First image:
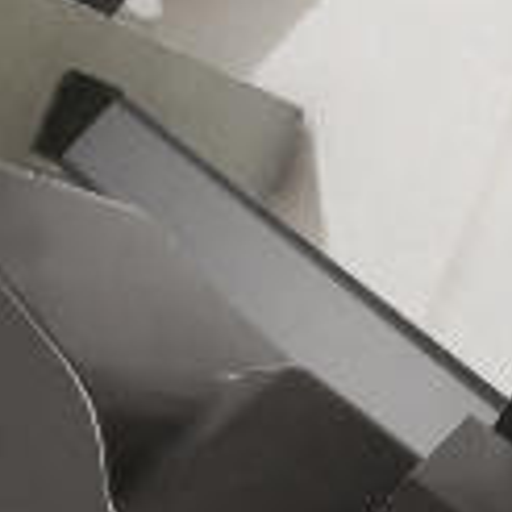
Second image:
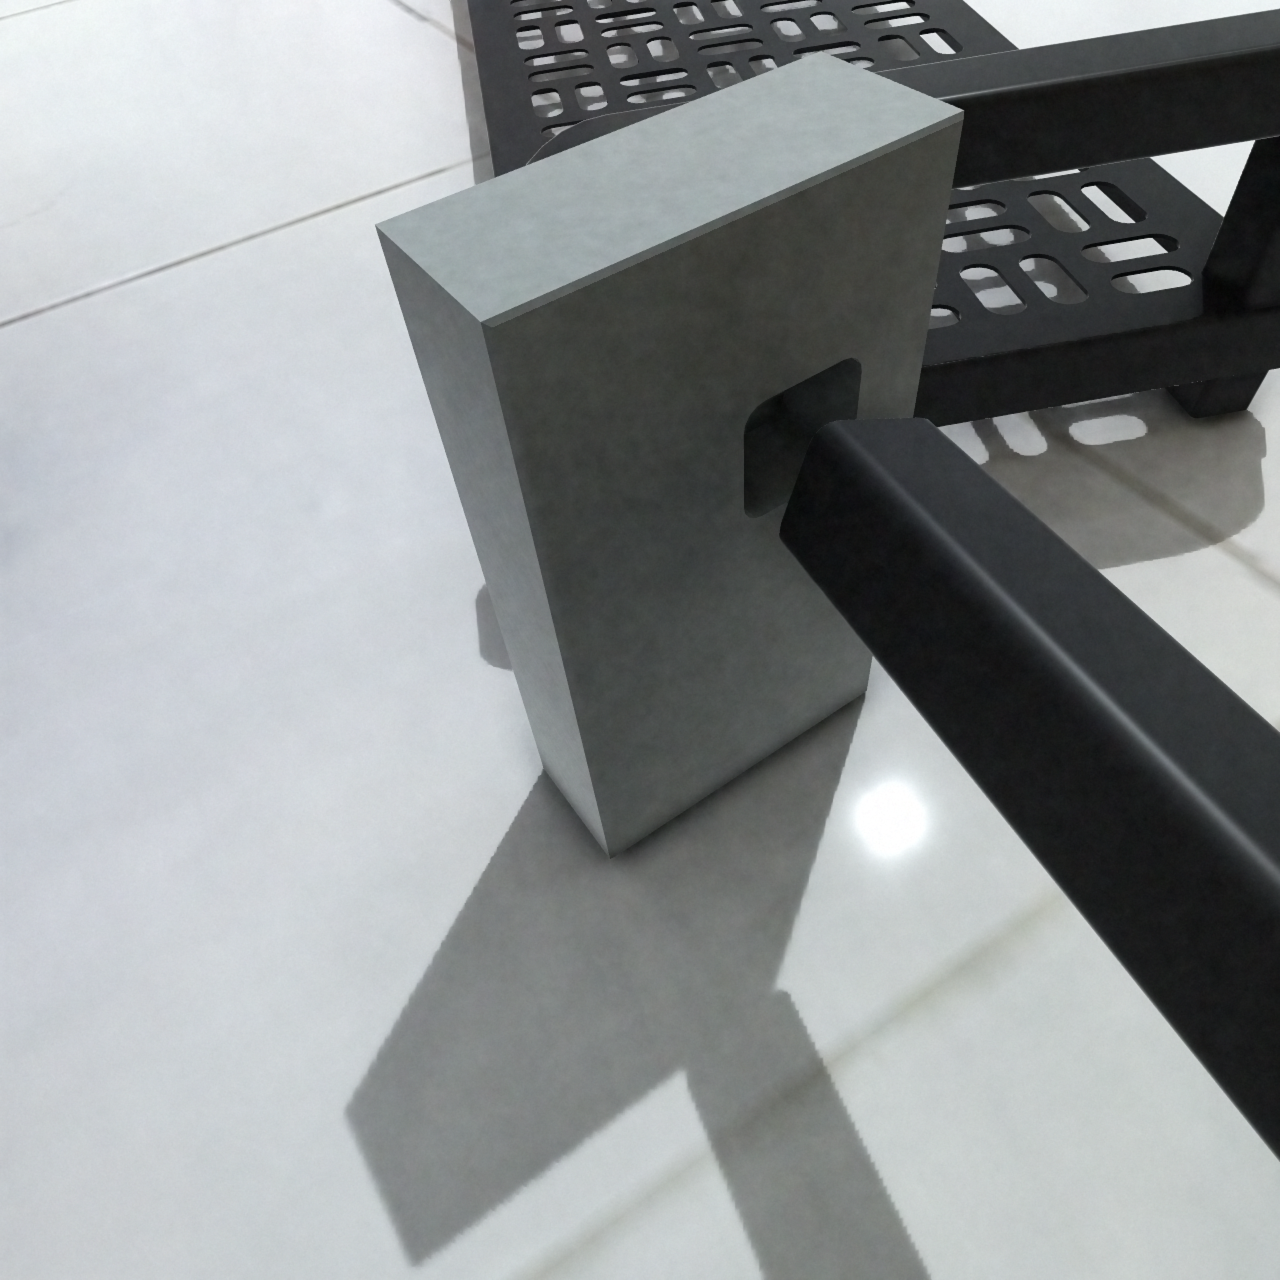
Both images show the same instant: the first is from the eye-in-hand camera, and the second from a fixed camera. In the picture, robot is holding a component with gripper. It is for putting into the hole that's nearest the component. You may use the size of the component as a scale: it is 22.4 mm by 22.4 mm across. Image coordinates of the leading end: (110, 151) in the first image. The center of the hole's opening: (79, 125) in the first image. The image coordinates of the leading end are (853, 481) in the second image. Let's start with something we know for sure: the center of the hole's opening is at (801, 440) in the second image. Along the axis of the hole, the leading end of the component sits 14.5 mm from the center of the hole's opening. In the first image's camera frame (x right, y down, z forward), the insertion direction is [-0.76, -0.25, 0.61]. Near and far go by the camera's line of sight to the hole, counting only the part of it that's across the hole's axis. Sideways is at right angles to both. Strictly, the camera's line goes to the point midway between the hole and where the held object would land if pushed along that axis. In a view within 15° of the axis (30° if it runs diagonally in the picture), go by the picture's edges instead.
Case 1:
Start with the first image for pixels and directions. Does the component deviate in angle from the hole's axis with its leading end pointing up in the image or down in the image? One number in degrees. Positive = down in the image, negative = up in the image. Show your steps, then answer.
Leading end at (110, 151)
50 mm back along its center line: (251, 272)
If it were straight, that would be at (280, 230)
The difference has a component of 50.3 px down in the image
At about 5.07 px/mm, that's 50.3 / 5.07 = 9.9 mm
Its rear end leans asin(9.9 / 50) = 11° that way, so its leading end points up in the image
Answer: -11
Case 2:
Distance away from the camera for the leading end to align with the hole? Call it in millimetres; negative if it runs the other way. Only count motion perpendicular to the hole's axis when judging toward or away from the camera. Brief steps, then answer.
The first image: leading end at (110, 151), hole at (79, 125)
The second image: leading end at (853, 481), hole at (801, 440)
Let g be the gap along the axis, d the offset away from the first image's camera, and s the offset downward in the first image
s ≈ 2.4 mm
In the first image it looks 9.0 mm out along the axis: 0.73 g + 0.68 d = 9.0
In the second image it looks 0.1 mm across the axis (down is positive): 0.69 d + 0.72 s = 0.1
Solving: g = 14.5 mm, d = -2.4 mm
Answer: 2.4
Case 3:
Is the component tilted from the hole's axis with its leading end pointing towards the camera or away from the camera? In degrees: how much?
2 degrees away
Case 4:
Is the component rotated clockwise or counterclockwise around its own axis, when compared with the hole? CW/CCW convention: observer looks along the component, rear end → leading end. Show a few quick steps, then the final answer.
Across its leading end, its midline runs from (76, 187) to (144, 115)
Matched to the hole, that would run from (86, 192) to (135, 109)
So it's rolled about 19° clockwise
Answer: Clockwise
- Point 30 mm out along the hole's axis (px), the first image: (169, 166)
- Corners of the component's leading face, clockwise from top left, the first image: (122, 90), (164, 139), (99, 208), (52, 163)
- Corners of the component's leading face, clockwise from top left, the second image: (815, 418), (938, 414), (885, 534), (770, 545)
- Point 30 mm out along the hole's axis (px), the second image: (934, 542)
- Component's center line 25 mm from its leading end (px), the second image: (949, 582)
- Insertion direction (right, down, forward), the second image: [-0.56, -0.61, 0.56]
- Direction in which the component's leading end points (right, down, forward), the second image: [-0.38, -0.66, 0.65]
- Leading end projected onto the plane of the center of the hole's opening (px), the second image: (792, 434)
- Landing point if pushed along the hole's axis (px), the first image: (69, 131)
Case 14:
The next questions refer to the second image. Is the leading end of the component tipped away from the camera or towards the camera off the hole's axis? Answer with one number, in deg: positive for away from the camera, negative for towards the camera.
10
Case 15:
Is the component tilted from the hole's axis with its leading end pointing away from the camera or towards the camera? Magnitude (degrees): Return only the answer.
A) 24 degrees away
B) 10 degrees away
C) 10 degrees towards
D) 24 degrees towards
B
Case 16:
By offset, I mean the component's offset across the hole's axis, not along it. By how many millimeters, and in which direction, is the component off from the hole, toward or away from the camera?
3.3 mm toward the camera
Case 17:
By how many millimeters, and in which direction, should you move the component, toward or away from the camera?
3.3 mm away from the camera
